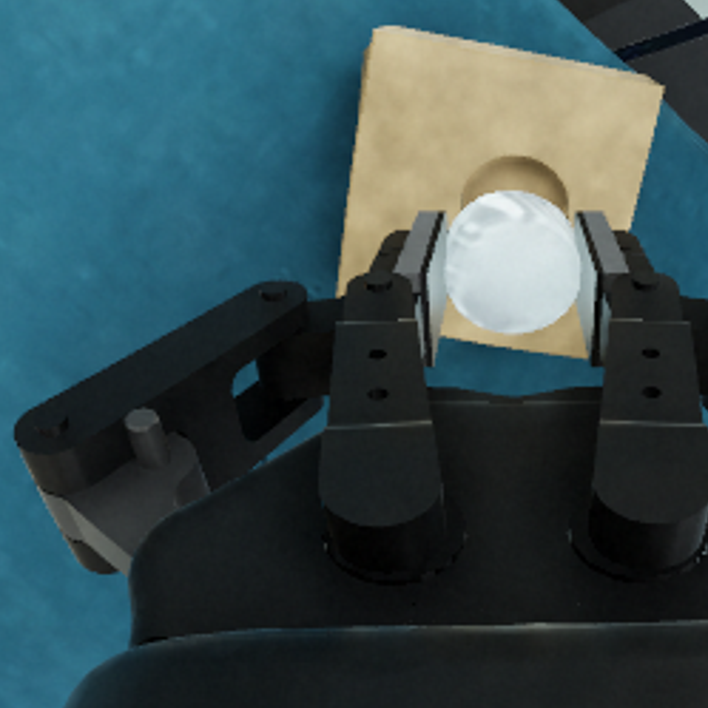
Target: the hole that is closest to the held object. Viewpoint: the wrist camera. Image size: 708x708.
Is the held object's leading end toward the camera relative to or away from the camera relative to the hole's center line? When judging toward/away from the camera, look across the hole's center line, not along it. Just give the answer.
toward
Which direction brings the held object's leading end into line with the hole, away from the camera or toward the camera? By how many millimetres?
away, 10.4 mm
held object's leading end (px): [511, 250]
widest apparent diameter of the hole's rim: 108 px
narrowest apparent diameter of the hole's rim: 100 px
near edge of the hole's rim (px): [513, 154]
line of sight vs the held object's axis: 24°
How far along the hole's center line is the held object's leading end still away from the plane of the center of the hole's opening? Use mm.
Can't tell exactly at this size: roughly 53 to 76 mm. A closer look would settle it.
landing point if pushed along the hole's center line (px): [511, 178]
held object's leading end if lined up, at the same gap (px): [515, 286]
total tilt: 0°
